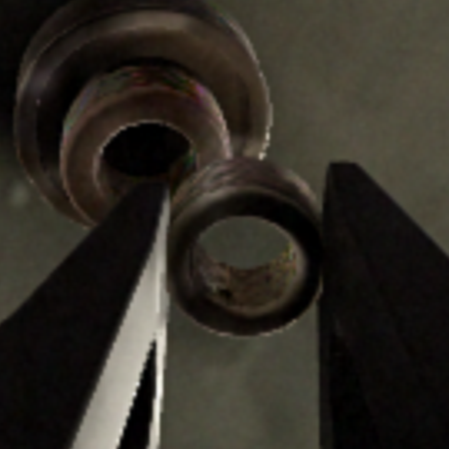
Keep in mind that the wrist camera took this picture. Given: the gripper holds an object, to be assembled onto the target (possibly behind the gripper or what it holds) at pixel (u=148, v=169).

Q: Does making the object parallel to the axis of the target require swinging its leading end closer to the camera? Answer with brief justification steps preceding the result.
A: If it were straight, the object would be seen about 33° from end-on
It's seen about 27° from end-on
Its tail end leans 33 - 27 = 6° closer to the camera, so its leading end points farther from the camera
Answer: yes
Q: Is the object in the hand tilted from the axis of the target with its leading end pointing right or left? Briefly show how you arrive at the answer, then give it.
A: Leading end at (244, 225)
10 mm back along its center line: (244, 274)
If it were straight, that would be at (259, 281)
The difference has a component of 13.5 px left
At about 10.71 px/mm, that's 13.5 / 10.71 = 1.3 mm
Its tail end leans asin(1.3 / 10) = 7° that way, so its leading end points right
Answer: right
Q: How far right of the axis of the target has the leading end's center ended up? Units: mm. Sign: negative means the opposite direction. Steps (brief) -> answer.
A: Leading end at (244, 225), target at (148, 169)
Gap along the axis ≈ 12.7 mm
Pushed straight on, it lands at (229, 165)
Its miss has a component of 80.1 px right
Scale that way ≈ 8.98 px/mm
Offset = 80.1 / 8.98 = 8.9 mm
Answer: +8.9
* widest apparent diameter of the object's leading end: 157 px
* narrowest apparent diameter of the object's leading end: 140 px
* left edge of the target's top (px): (62, 186)
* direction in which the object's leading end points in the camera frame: [-0.04, -0.33, 0.94]
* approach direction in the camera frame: [-0.18, -0.41, 0.90]
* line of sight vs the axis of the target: 29 degrees
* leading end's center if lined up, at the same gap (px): (155, 230)
